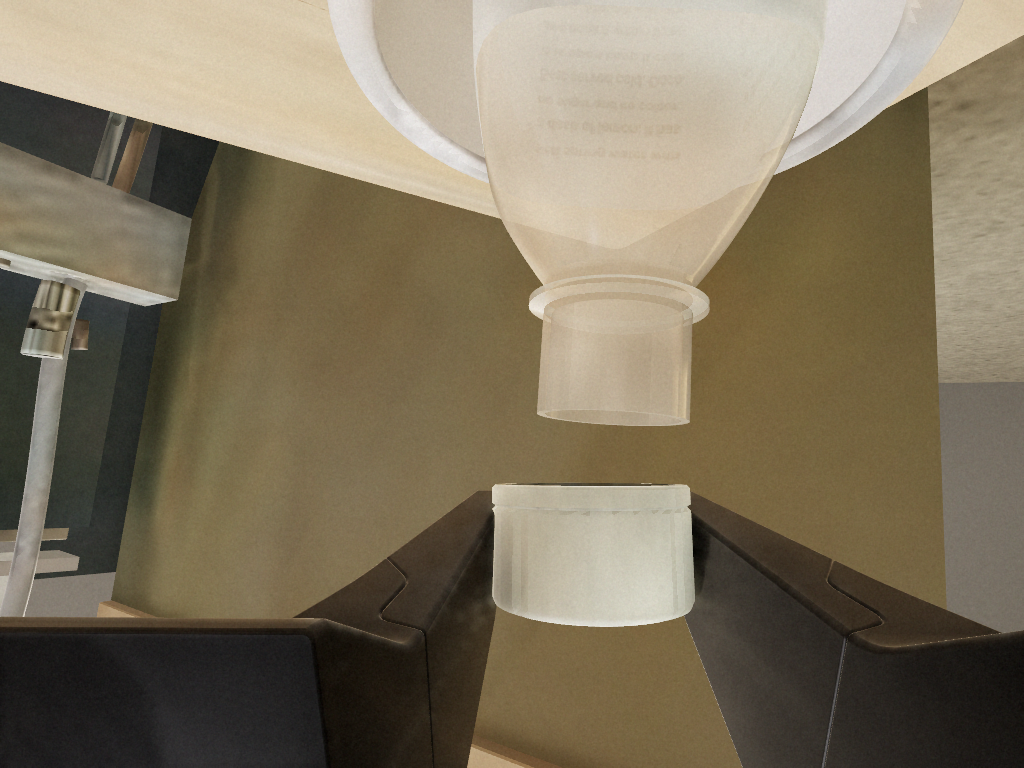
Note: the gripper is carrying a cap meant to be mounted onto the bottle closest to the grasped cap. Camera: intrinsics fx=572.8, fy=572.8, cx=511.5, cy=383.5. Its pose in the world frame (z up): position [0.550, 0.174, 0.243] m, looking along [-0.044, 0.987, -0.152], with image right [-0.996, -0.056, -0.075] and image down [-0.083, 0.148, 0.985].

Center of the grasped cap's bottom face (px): (588, 484)
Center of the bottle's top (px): (611, 418)
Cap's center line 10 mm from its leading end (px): (590, 545)
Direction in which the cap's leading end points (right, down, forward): [0.00, -0.99, 0.15]
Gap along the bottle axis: 11.0 mm
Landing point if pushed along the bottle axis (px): (592, 418)

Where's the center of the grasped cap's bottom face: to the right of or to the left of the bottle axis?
Left

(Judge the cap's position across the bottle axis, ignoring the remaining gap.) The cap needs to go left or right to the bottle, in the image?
Right

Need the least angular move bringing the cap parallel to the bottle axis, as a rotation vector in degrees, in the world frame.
[0, 4, 0]

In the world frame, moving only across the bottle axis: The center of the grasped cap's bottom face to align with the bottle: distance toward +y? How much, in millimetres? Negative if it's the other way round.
-3.0

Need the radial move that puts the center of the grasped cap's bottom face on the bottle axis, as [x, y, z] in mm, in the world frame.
[-2.6, -3.0, 0.0]

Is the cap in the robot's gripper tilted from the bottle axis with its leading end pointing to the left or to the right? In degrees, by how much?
4° left
